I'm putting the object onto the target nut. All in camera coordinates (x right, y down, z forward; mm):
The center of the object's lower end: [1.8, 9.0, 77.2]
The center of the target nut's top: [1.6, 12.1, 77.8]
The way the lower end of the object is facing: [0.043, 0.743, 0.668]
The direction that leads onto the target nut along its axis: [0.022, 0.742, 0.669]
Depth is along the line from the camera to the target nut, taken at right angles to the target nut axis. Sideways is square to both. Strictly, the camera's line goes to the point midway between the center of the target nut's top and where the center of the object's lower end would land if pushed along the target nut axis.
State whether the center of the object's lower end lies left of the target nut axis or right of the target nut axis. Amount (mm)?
0.2 mm right
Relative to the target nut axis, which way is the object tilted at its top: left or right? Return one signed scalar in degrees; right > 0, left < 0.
-1.2
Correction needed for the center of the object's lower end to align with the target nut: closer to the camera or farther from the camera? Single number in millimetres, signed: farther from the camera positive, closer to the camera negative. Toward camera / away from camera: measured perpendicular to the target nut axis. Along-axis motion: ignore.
-1.6
